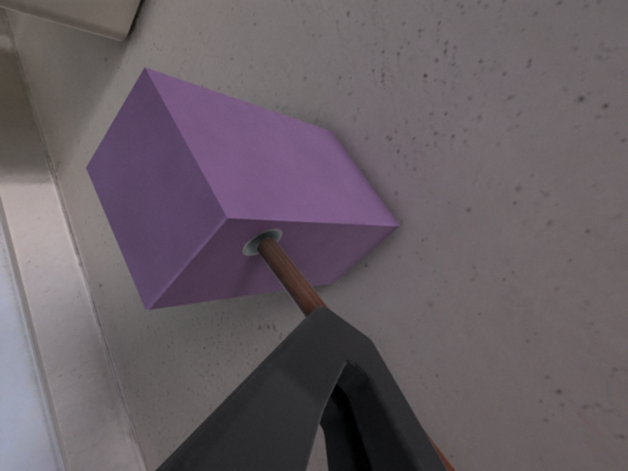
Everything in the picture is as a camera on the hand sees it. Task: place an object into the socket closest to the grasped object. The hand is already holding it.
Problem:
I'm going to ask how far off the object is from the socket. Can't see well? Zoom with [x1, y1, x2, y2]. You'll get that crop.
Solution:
[220, 190, 320, 290]
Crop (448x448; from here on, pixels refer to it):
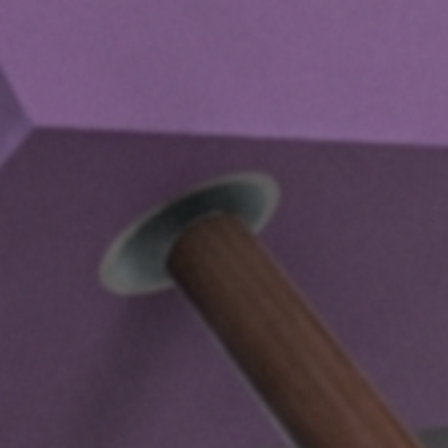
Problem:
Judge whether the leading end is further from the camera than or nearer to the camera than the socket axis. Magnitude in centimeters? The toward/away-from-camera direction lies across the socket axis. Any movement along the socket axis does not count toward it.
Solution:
0.08 cm nearer
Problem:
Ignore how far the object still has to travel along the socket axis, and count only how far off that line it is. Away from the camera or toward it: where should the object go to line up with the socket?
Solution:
Away from it
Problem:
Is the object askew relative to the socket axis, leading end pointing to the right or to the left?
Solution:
left
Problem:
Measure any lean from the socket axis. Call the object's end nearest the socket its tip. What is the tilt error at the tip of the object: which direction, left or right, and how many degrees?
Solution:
Left, 7°
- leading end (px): (195, 235)
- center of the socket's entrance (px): (191, 234)
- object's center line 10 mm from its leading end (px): (309, 384)
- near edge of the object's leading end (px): (186, 219)
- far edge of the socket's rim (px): (207, 263)
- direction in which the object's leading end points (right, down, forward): [-0.60, -0.74, 0.32]
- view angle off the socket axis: 66°
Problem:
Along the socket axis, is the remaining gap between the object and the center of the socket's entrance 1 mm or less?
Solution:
yes
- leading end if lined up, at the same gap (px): (195, 242)
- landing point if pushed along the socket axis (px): (191, 227)
